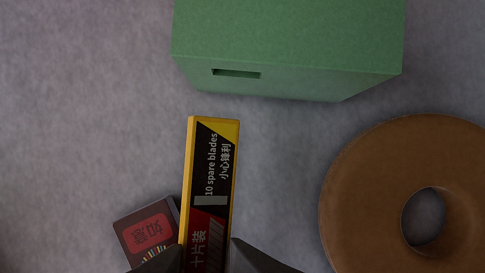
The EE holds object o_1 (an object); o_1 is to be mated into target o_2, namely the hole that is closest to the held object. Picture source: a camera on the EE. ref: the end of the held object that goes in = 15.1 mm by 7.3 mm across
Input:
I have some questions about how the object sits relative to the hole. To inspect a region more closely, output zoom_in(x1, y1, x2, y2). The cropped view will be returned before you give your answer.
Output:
zoom_in(50, 3, 320, 273)
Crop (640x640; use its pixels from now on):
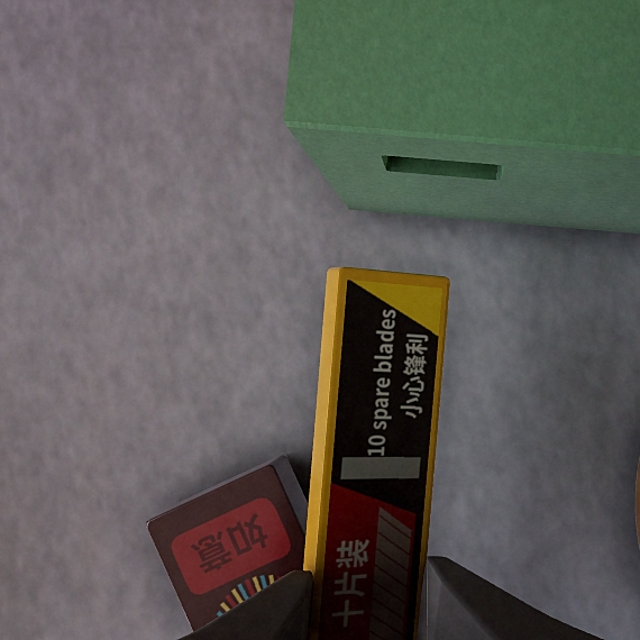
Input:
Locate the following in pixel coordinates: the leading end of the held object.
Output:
[389, 271]
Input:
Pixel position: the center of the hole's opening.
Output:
[443, 168]
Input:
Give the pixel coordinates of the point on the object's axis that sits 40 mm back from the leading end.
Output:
[364, 571]
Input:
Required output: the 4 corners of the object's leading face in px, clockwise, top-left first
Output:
[326, 266], [338, 265], [452, 277], [433, 277]
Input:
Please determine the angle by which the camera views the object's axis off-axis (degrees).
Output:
88°
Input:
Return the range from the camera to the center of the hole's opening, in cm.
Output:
9.4 cm
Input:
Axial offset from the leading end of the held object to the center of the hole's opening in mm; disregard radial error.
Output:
15 mm
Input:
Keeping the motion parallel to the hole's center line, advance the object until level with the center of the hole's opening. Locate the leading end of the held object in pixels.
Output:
[398, 163]
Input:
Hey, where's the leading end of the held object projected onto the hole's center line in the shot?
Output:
[434, 275]
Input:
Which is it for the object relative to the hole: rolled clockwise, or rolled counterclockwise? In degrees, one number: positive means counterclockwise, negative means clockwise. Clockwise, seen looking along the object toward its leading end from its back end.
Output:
-22
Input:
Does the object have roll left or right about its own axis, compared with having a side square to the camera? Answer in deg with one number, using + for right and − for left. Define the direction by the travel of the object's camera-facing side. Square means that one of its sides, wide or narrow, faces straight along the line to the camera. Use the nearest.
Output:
16
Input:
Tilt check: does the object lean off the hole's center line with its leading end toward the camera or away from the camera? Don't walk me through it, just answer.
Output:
Toward
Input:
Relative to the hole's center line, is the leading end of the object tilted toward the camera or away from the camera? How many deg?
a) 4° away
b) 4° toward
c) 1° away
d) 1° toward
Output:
b
